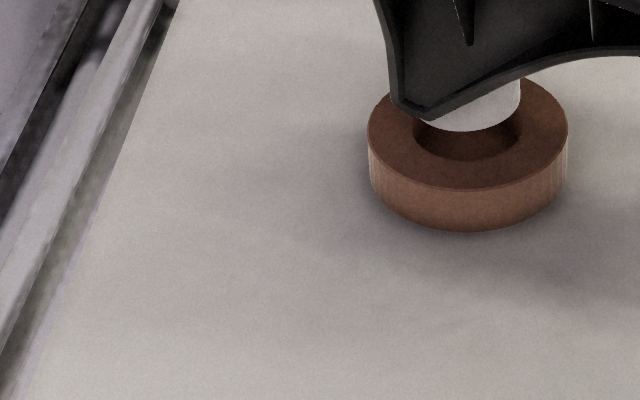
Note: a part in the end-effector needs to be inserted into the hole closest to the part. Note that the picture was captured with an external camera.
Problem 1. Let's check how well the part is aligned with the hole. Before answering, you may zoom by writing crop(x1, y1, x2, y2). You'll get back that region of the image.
crop(320, 20, 540, 240)
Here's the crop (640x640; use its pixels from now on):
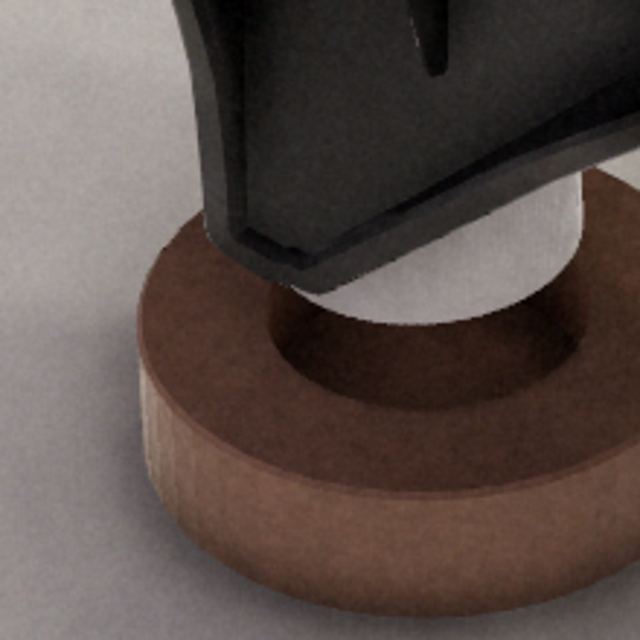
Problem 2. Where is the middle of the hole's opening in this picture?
(427, 307)
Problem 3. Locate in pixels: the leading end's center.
(425, 230)
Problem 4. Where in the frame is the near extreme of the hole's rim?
(429, 409)
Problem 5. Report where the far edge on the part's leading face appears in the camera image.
(423, 139)
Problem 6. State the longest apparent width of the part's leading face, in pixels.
315
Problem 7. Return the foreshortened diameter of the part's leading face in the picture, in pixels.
184
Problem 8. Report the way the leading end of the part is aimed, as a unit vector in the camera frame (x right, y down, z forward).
[0.11, 0.77, 0.63]
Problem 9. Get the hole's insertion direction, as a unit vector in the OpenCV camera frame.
[0.07, 0.76, 0.65]
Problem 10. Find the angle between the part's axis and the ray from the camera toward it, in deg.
54
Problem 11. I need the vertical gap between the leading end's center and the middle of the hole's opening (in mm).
6
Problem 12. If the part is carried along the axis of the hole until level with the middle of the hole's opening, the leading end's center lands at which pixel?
(425, 278)
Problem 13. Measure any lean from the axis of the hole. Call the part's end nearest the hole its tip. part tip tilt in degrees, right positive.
2
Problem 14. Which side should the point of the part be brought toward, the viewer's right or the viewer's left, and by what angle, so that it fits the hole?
The viewer's left, 2°
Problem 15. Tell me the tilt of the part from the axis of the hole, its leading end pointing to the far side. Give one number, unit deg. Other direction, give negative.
-1
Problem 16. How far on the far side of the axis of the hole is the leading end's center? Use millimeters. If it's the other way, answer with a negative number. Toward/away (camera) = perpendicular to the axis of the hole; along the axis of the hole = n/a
4
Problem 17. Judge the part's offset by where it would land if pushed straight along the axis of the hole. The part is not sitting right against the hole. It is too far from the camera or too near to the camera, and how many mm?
Too far from the camera, by 4 mm.
